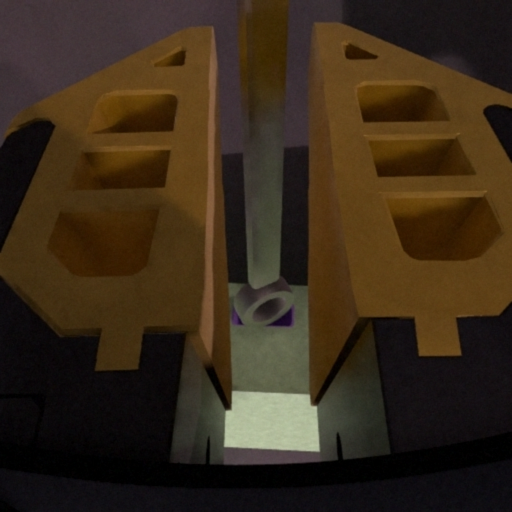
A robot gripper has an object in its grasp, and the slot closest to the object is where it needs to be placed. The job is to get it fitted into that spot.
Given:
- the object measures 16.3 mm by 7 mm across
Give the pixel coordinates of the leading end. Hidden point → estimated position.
[263, 315]
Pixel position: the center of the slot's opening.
[263, 314]
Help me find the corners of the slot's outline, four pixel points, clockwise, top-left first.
[235, 302], [292, 304], [291, 326], [233, 324]
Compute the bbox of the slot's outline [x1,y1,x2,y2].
[233, 302, 292, 326]
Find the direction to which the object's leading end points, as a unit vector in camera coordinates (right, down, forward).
[0.01, 0.60, 0.80]
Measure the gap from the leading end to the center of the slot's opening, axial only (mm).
1.8
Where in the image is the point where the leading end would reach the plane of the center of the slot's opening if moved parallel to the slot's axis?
[264, 319]
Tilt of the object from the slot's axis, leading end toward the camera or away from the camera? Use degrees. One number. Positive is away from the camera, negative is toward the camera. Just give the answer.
1
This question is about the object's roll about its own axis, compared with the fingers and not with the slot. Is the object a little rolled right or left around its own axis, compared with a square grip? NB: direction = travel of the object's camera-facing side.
Right
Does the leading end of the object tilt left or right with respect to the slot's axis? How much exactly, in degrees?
1° left
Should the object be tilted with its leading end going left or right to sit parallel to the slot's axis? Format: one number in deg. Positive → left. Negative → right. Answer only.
-1
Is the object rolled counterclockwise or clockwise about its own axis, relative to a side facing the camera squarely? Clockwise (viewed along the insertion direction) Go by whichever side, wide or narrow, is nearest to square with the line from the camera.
Counterclockwise
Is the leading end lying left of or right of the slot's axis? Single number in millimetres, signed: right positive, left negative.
0.2
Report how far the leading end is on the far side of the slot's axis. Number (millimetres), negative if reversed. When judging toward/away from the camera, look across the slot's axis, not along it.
-1.7
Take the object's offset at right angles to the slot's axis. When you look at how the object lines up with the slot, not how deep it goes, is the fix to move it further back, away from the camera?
Yes
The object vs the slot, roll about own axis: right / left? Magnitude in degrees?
29° right
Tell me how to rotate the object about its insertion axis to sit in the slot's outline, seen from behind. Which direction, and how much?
Clockwise, 29 degrees
